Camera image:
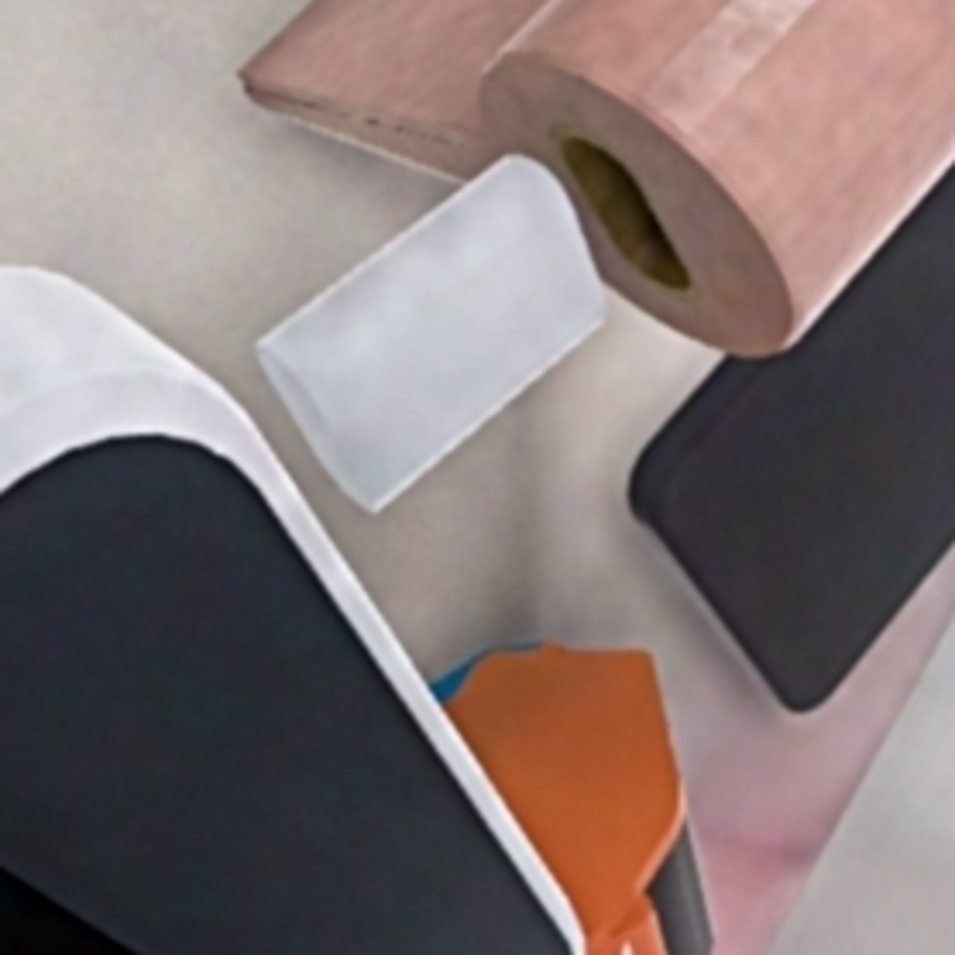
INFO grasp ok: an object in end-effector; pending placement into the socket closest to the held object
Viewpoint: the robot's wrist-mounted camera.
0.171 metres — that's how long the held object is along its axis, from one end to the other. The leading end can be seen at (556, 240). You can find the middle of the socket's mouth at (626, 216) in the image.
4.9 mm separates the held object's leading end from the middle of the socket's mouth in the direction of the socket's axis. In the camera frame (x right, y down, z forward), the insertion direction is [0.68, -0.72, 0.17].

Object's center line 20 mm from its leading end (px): (338, 417)
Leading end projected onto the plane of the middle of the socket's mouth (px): (602, 192)

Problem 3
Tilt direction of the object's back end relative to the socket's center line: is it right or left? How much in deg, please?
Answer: 6.8 degrees left

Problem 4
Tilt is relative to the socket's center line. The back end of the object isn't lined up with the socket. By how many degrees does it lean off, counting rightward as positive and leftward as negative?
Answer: -6.8°

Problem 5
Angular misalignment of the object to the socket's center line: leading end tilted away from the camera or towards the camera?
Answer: Away
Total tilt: 10.2 degrees
